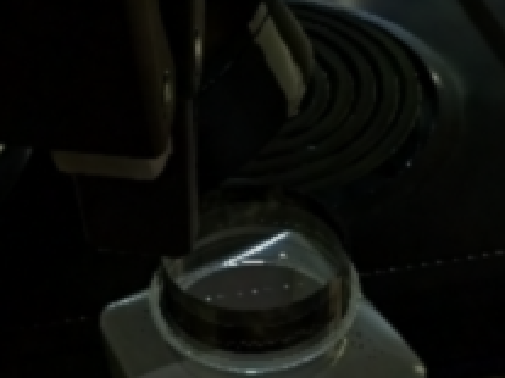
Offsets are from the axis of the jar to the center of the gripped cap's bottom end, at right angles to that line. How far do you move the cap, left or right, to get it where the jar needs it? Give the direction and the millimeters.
11 mm right
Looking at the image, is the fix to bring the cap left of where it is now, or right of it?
The fix is to bring it right.
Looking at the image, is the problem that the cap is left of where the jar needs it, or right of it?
It's left of it.
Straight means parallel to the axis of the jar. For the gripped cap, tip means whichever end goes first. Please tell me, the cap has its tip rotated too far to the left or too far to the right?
Too far to the right.
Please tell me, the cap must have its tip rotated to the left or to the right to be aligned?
To the left.
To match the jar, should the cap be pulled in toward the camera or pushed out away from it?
Pushed out
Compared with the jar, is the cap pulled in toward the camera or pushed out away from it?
Pulled in
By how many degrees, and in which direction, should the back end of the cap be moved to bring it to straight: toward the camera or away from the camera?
3°, toward the camera
